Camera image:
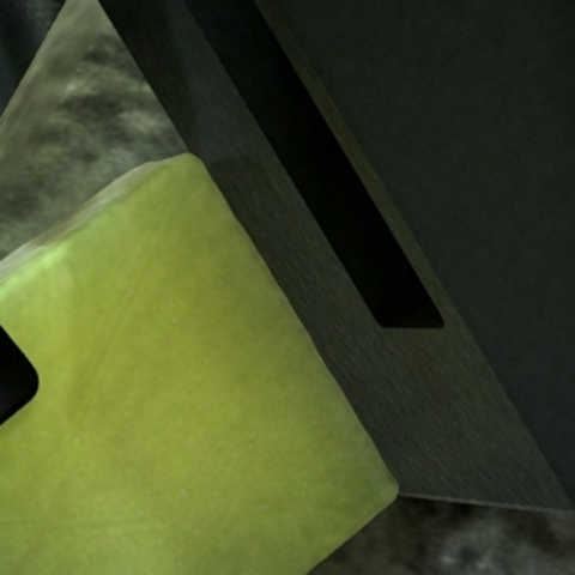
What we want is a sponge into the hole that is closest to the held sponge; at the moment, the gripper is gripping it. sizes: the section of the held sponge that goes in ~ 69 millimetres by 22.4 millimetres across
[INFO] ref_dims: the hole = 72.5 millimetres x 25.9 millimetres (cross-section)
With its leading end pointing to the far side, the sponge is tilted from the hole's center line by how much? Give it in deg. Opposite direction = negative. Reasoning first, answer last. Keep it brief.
If it were straight, the sponge would be seen about 70° from end-on
It's seen about 64° from end-on
Its tail end leans 70 - 64 = 6° to the near side, so its leading end points to the far side
=> 6
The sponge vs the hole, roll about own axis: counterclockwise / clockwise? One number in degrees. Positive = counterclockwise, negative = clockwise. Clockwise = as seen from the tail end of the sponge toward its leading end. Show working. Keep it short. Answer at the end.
Across its leading end, its midline runs from [171, 154] to [377, 490]
Matched to the hole, that would run from [172, 153] to [375, 490]
So it's rolled about 1° counterclockwise
=> 1
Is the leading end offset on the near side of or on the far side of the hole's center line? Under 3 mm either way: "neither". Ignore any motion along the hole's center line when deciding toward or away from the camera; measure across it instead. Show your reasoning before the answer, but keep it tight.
Leading end at [275, 324], hole at [303, 144]
Gap along the axis ≈ 14.5 mm
Pushed straight in, it lands at [340, 277]
Its miss has a component of 47.5 px to the far side
Scale that way ≈ 2.19 px/mm
Offset = 47.5 / 2.19 = 21.7 mm
=> far side
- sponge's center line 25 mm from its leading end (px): [166, 407]
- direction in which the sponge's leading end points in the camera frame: [0.69, -0.54, 0.48]
